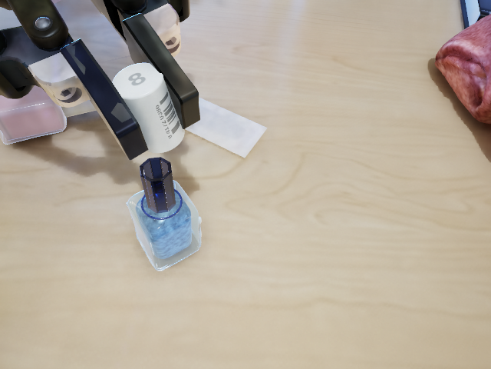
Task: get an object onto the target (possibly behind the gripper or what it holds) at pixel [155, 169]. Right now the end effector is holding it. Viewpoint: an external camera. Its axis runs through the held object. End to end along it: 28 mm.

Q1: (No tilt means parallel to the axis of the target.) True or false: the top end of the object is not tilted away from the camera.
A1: True
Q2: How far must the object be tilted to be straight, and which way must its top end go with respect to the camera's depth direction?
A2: 2 degrees, top end away from the camera
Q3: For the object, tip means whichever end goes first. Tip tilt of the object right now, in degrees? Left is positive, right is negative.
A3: -12°
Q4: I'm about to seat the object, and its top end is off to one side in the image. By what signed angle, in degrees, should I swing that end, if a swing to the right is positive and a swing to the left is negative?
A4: 12°
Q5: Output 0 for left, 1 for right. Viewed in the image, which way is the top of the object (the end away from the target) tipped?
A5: 0
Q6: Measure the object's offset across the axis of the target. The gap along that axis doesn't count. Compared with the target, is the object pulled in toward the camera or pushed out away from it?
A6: Pushed out
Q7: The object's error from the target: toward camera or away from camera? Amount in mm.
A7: Away from camera, 3.6 mm.
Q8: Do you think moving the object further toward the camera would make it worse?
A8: No
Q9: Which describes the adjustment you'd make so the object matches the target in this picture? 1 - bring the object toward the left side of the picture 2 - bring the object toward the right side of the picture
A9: 1
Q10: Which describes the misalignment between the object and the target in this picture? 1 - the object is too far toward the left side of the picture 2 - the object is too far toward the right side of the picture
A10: 2
